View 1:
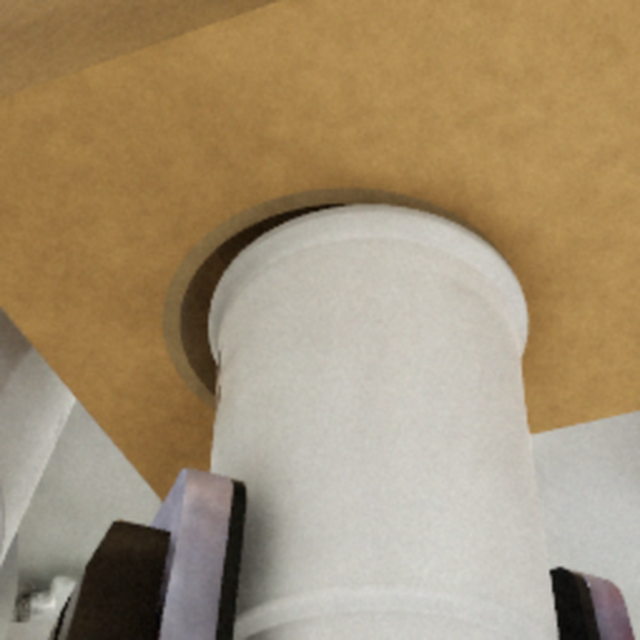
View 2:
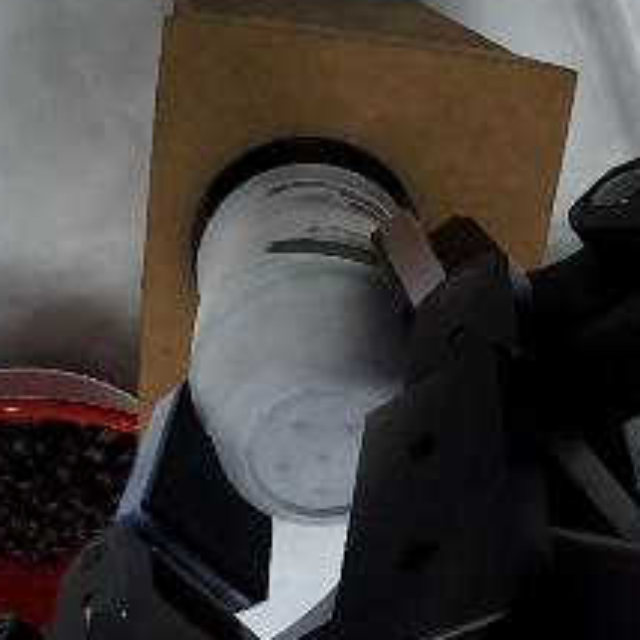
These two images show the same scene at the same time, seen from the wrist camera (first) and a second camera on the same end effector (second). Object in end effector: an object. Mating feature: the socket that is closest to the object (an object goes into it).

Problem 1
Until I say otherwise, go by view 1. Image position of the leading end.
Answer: (367, 328)

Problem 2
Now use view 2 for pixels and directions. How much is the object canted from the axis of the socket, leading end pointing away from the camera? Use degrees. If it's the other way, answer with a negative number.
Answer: +1.3

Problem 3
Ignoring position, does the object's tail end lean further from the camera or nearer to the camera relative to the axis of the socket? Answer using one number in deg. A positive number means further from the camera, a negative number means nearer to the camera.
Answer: -1.3

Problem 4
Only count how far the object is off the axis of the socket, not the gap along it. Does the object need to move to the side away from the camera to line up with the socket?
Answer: No

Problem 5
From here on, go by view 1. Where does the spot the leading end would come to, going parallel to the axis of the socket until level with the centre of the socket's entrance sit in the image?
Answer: (366, 325)

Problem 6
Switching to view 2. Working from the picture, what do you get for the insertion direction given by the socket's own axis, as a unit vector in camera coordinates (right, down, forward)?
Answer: [-0.06, -0.25, 0.97]

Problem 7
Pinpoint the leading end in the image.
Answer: (308, 271)

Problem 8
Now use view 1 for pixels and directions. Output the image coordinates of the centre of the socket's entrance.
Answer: (343, 335)

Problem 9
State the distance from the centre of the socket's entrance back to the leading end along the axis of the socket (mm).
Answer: 1 mm

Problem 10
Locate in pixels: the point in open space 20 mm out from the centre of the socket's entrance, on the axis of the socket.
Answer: (347, 441)

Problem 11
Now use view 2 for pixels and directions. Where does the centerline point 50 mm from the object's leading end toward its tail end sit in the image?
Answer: (317, 377)

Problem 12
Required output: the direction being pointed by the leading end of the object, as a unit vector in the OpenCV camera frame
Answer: [-0.07, -0.22, 0.97]

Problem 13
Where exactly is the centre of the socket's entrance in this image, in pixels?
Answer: (306, 251)

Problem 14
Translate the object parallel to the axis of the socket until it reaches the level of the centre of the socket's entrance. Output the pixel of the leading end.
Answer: (308, 270)

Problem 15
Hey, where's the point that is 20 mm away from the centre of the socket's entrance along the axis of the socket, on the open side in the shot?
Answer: (307, 286)
